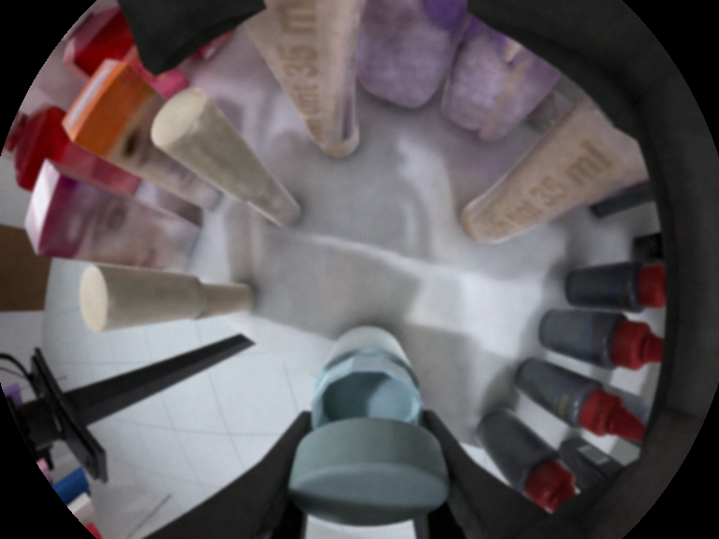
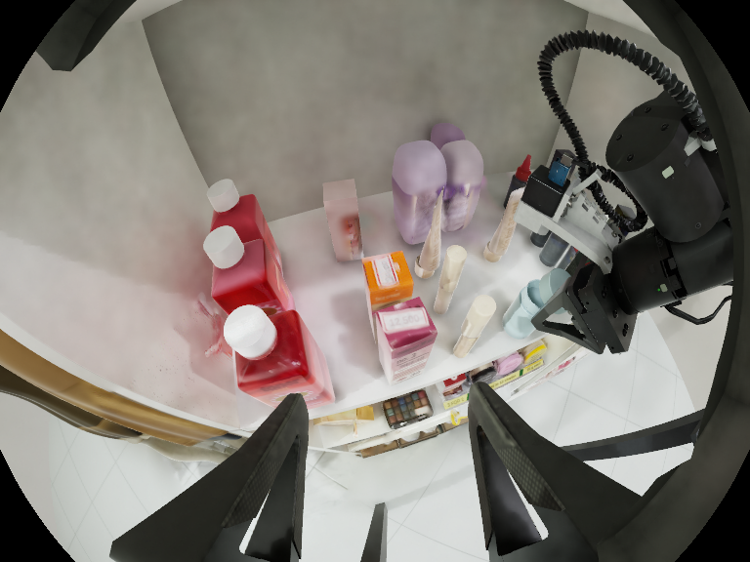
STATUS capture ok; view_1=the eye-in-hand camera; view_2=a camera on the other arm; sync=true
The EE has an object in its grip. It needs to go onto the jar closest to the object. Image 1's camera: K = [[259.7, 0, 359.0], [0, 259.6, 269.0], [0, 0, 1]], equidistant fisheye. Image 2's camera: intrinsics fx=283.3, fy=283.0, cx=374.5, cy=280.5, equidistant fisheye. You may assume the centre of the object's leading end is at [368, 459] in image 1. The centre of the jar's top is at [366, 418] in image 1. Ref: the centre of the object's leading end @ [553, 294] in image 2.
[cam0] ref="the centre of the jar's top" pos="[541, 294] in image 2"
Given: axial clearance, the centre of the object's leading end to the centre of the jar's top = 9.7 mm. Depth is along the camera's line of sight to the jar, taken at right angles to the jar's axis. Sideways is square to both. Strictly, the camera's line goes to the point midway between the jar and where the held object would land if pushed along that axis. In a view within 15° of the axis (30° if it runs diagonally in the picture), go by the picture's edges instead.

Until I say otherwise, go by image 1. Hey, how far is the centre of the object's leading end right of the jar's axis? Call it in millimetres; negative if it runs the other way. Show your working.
Leading end at [368, 459], jar at [366, 418]
Gap along the axis ≈ 9.7 mm
Pushed straight on, it lands at [368, 442]
Its miss has a component of 1.6 px right
Scale that way ≈ 3.13 px/mm
Offset = 1.6 / 3.13 = 0.5 mm
Answer: +0.5
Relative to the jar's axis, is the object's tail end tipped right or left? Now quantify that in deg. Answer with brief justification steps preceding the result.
Leading end at [368, 459]
10 mm back along its center line: [369, 487]
If it were straight, that would be at [368, 480]
The difference has a component of 0.5 px right
At about 3.79 px/mm, that's 0.5 / 3.79 = 0.1 mm
Its tail end leans asin(0.1 / 10) = 1° that way, so its leading end points left
Answer: Right, 1°
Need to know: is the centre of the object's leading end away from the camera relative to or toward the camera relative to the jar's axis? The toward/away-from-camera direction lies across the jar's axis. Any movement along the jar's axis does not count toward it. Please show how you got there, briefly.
Image 1: leading end at [368, 459], jar at [366, 418]
Image 2: leading end at [553, 294], jar at [541, 294]
Let g be the gap along the axis, d the offset away from image 1's camera, and s the offset to the right in image 1
s ≈ 0.5 mm
In image 1 it looks 13.3 mm out along the axis: 0.49 g + 0.87 d - 0.01 s = 13.3
In image 2 it looks 7.8 mm out along the axis: 0.68 g + 0.08 d + 0.73 s = 7.8
Solving: g = 9.8 mm, d = 9.8 mm
Answer: Away
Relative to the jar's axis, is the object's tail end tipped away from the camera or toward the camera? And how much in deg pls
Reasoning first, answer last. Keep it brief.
If it were straight, the object would be seen about 38° from end-on
It's seen about 57° from end-on
Its tail end leans 57 - 38 = 19° away from the camera, so its leading end points toward the camera
Answer: Away, 19°
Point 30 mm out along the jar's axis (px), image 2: [554, 276]
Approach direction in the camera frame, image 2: [0.04, 0.56, 0.82]
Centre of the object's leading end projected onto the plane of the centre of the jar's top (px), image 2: [549, 299]
